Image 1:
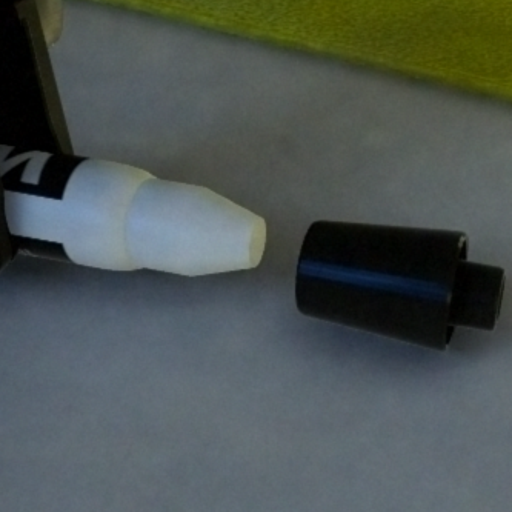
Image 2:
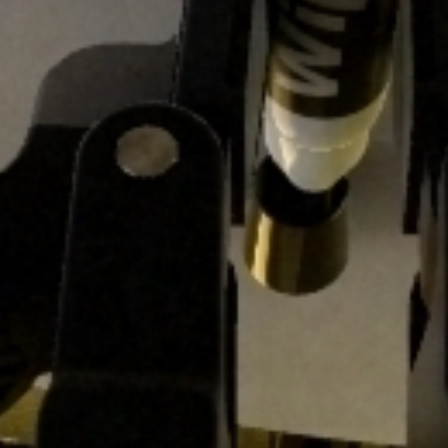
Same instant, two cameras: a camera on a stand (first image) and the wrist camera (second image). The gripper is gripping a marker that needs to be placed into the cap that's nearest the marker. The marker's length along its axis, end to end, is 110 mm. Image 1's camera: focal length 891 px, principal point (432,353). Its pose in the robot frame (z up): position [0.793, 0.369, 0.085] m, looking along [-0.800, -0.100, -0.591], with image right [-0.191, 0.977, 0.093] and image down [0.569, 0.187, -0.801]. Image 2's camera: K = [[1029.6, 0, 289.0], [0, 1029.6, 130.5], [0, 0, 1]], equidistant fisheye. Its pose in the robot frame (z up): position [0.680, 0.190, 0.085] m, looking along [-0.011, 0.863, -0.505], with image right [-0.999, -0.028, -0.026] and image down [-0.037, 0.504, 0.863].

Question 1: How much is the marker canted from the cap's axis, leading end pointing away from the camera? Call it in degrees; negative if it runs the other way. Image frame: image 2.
+1.1
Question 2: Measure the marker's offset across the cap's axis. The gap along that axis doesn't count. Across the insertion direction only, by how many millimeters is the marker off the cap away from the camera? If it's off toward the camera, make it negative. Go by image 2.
-1.9 mm
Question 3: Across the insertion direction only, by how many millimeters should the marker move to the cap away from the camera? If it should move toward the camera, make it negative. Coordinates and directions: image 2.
+1.9 mm
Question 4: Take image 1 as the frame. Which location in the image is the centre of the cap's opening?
(311,268)
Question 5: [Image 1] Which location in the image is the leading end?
(257,242)
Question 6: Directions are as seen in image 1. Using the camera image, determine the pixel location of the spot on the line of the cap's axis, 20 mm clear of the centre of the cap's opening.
(191,247)
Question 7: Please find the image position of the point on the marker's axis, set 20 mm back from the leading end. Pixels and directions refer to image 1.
(138,221)
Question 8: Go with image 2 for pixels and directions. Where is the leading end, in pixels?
(313,167)
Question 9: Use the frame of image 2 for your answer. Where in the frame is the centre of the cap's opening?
(301,184)
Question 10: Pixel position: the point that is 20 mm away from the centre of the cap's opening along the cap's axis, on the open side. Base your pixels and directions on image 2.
(306,117)
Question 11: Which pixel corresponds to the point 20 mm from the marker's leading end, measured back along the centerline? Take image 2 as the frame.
(320,96)
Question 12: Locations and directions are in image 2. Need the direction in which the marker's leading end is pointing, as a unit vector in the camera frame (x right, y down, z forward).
[-0.02, 0.50, 0.87]
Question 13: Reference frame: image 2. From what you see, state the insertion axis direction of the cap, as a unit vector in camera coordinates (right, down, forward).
[-0.03, 0.52, 0.86]
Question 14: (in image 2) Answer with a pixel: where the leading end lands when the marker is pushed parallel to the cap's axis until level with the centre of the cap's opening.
(310,196)
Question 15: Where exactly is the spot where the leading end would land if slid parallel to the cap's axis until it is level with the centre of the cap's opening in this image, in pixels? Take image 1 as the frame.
(314,252)
